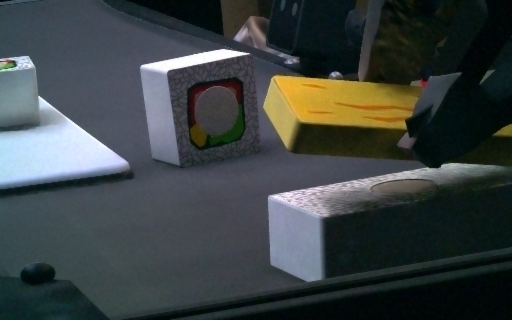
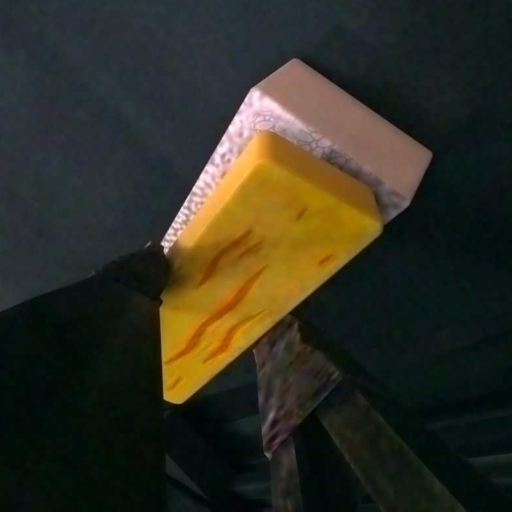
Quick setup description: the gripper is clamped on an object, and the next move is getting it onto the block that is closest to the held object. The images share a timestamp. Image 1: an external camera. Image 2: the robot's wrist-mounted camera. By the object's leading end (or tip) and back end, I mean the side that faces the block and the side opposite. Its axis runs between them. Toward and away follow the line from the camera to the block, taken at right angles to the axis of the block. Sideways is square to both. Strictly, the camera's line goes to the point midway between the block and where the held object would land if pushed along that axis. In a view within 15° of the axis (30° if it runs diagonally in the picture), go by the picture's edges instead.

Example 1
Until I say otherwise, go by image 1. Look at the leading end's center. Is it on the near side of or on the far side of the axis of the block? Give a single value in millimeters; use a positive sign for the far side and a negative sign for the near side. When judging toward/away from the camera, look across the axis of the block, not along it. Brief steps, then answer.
Image 1: leading end at [395, 137], block at [403, 186]
Image 2: leading end at [214, 277], block at [247, 238]
Let g be the gap along the axis, d the offset away from image 1's camera, and s the offset to the right in image 1
s ≈ -1.3 mm
In image 1 it looks 14.1 mm out along the axis: 0.98 g + 0.22 d = 14.1
In image 2 it looks 0.3 mm across the axis (right is positive): -0.9 d + 0.43 s = 0.3
Solving: g = 14.6 mm, d = -1.0 mm
So: -1.0

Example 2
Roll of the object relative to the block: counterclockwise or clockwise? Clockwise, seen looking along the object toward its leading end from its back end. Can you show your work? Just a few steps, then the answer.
Across its leading end, its midline runs from [274, 129] to [510, 144]
Matched to the block, that would run from [277, 134] to [506, 139]
So it's rolled about 4° clockwise
So: clockwise

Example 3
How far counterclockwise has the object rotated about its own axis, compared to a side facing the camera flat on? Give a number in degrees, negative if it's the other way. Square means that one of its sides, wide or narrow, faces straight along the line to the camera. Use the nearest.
30

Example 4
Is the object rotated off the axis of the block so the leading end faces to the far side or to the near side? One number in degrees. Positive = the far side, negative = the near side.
18

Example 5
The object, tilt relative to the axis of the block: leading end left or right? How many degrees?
20 degrees left

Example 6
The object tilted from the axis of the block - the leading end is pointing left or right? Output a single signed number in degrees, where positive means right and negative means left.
-20
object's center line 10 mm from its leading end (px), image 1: [405, 107]
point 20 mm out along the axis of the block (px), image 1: [398, 118]
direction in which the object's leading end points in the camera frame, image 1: [-0.25, 0.83, 0.49]
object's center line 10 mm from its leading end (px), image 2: [210, 312]
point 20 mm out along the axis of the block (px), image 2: [203, 287]
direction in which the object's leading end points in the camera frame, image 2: [0.15, -0.60, 0.79]
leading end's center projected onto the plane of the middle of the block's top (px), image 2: [245, 241]
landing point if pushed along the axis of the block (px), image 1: [398, 187]

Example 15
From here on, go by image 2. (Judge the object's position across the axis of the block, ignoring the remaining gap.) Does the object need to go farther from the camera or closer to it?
Closer to the camera, by 1.6 mm.

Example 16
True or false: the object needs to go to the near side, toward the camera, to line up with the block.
True
